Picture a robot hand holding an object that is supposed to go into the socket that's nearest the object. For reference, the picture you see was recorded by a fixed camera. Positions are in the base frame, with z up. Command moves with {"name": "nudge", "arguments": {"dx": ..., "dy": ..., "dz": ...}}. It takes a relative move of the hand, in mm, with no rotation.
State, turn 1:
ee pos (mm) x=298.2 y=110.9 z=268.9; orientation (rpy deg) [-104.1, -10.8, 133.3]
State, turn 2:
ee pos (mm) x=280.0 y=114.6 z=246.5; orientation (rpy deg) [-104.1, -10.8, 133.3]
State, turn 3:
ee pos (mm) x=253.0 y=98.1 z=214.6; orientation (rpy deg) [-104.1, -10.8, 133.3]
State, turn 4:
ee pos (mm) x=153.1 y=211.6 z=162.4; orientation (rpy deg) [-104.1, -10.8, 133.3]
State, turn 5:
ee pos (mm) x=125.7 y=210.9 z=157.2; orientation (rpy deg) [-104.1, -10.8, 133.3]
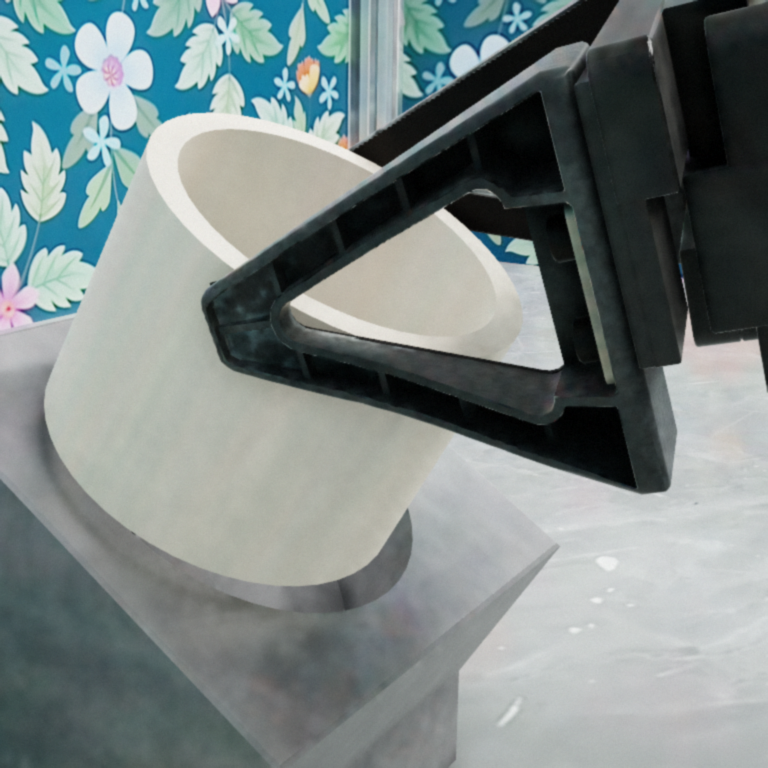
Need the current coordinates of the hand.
x=125.7 y=210.9 z=157.2

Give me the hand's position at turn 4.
x=153.1 y=211.6 z=162.4

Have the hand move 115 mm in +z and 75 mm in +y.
{"name": "nudge", "arguments": {"dx": 0.0, "dy": 75.0, "dz": 115.0}}
